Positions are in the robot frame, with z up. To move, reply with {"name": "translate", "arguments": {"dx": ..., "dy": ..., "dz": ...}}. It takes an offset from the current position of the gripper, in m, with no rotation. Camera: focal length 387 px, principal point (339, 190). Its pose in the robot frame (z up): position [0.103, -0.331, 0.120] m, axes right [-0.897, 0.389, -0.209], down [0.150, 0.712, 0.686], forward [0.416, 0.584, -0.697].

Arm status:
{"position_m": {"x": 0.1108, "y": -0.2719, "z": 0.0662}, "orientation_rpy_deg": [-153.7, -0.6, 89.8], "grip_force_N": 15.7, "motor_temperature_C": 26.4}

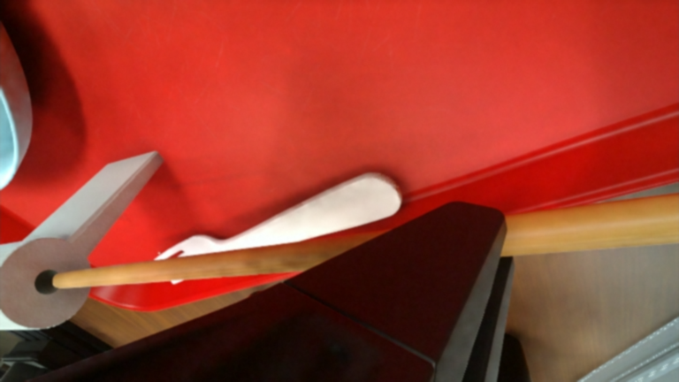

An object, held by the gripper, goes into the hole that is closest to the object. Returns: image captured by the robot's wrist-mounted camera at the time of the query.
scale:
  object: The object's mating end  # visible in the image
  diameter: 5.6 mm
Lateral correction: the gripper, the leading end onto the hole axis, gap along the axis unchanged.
{"name": "translate", "arguments": {"dx": 0.0000, "dy": -0.0014, "dz": 0.0014}}
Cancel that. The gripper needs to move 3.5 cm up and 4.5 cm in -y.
{"name": "translate", "arguments": {"dx": 0.0000, "dy": -0.0450, "dz": 0.0350}}
